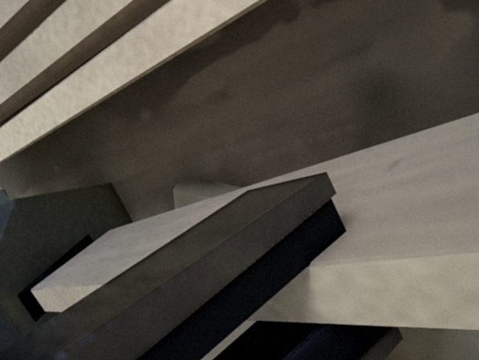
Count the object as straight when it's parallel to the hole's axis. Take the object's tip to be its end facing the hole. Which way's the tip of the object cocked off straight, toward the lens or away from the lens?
Away

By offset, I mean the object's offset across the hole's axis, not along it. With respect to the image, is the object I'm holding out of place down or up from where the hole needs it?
up

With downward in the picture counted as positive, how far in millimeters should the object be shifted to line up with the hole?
+1.7 mm
